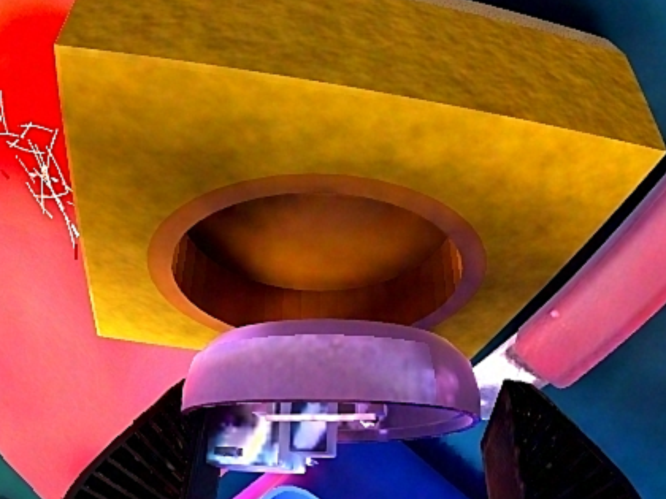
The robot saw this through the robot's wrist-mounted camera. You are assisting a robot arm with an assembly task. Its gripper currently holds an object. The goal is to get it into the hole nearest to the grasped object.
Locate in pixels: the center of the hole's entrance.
(316, 281)

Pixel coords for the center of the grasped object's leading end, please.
(332, 354)

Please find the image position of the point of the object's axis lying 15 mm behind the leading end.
(330, 420)

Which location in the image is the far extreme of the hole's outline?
(317, 341)

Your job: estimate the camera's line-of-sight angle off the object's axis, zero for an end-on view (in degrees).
76

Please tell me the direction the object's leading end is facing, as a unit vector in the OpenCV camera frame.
[0.04, -0.88, 0.47]

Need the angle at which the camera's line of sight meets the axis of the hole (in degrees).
60

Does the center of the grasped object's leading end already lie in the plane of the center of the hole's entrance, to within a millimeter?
No

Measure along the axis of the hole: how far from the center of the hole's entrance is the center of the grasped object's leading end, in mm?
15 mm

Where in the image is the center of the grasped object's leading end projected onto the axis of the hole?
(315, 340)

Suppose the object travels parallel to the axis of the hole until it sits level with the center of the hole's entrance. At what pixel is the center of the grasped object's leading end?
(332, 296)

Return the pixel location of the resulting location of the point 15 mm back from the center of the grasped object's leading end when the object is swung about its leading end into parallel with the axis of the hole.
(331, 418)

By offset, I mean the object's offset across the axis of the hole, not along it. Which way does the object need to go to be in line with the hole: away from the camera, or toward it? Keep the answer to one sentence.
It needs to go toward the camera.

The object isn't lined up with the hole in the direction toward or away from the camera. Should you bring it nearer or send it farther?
Nearer

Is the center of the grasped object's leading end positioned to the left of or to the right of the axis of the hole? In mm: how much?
4 mm right

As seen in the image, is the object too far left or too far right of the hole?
Too far right

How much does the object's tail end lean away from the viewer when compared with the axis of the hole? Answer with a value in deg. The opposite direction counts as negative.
+9

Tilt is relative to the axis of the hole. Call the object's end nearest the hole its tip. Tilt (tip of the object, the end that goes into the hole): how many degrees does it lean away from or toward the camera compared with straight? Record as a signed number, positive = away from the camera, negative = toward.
-9°

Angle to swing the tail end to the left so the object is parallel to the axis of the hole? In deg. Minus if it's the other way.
-1

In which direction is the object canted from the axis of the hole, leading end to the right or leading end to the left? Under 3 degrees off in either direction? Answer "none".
none
